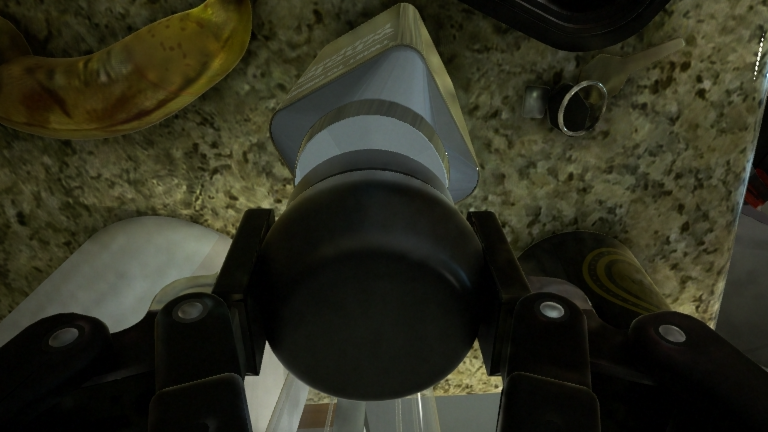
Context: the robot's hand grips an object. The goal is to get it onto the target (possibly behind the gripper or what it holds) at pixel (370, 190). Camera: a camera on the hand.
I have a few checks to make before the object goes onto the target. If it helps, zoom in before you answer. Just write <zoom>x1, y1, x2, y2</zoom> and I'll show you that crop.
<zoom>150, 0, 570, 420</zoom>
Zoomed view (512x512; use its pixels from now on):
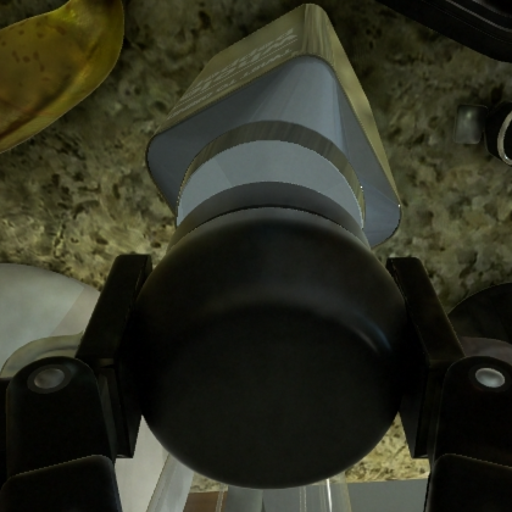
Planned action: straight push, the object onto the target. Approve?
Not yet. Tilt the object's back end 4° left, pivoting on its leading end. Shift the object 1.4 mm left and 10.2 mm towards the camera. Then guide it straight on.
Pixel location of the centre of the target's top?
(268, 231)
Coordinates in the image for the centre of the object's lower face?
(269, 278)
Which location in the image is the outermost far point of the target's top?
(258, 311)
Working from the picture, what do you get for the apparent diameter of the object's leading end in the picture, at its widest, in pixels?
209
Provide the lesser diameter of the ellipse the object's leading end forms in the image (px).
181
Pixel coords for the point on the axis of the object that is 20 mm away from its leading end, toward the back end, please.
(270, 328)
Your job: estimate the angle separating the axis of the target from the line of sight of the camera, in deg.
26
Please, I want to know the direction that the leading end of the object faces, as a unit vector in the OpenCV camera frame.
[-0.04, -0.48, 0.88]
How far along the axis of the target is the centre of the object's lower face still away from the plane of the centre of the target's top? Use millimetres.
2.5 mm
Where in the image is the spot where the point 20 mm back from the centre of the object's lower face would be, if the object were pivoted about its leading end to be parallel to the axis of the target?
(263, 328)
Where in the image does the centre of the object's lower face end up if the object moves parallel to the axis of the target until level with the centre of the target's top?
(269, 272)
